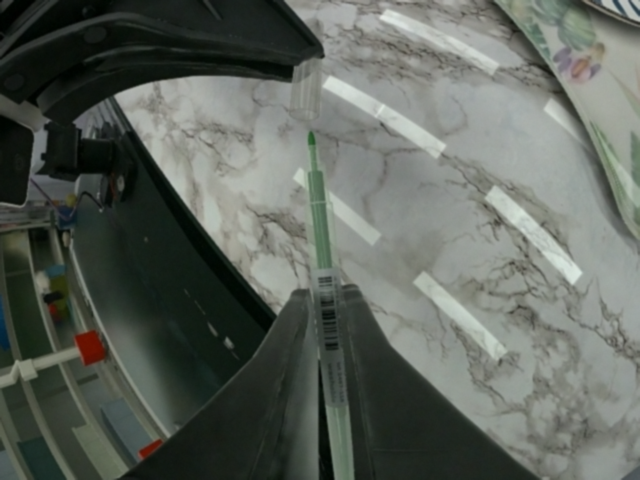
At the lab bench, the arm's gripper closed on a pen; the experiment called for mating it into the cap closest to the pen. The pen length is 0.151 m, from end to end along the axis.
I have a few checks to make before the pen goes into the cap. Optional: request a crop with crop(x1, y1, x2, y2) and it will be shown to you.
crop(250, 80, 370, 200)
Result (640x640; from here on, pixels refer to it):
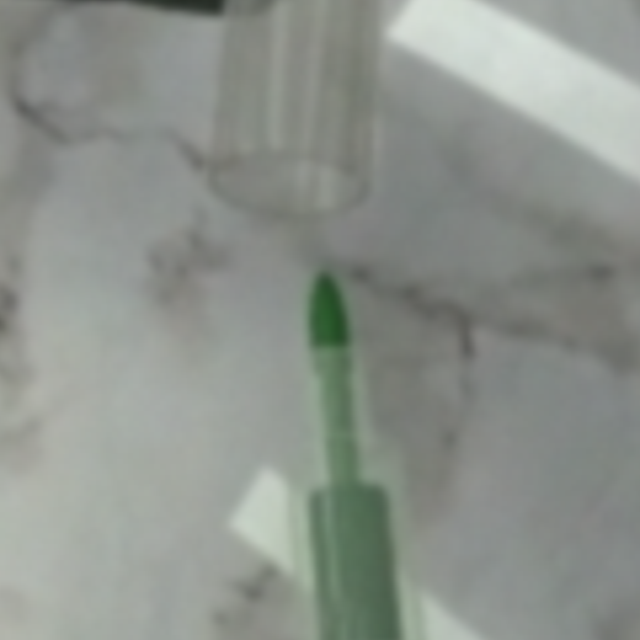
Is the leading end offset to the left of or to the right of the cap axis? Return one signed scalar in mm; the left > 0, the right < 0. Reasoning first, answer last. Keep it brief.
Leading end at [323, 271], cap at [288, 186]
Gap along the axis ≈ 2.4 mm
Pushed straight in, it lands at [325, 239]
Its miss has a component of 39.9 px to the right
Scale that way ≈ 15.54 px/mm
Offset = 39.9 / 15.54 = 2.6 mm
Answer: -2.6
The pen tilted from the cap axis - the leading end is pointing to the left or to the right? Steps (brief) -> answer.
Leading end at [323, 271]
20 mm back along its center line: [353, 554]
If it were straight, that would be at [305, 561]
The difference has a component of 46.7 px to the right
At about 15.63 px/mm, that's 46.7 / 15.63 = 3.0 mm
Its rear end leans asin(3.0 / 20) = 9° that way, so its leading end points to the left
Answer: Left
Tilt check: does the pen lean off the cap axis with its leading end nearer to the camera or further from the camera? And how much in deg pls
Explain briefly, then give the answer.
If it were straight, the pen would be seen about 69° from end-on
It's seen about 65° from end-on
Its rear end leans 69 - 65 = 4° nearer to the camera, so its leading end points further from the camera
Answer: 4° further
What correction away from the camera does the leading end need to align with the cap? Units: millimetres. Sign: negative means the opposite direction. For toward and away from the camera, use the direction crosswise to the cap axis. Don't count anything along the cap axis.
-8.6
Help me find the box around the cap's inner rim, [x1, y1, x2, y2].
[220, 158, 358, 212]
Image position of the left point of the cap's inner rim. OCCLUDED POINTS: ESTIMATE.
[219, 183]
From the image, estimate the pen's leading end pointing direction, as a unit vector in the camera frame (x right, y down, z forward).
[-0.10, -0.99, 0.05]
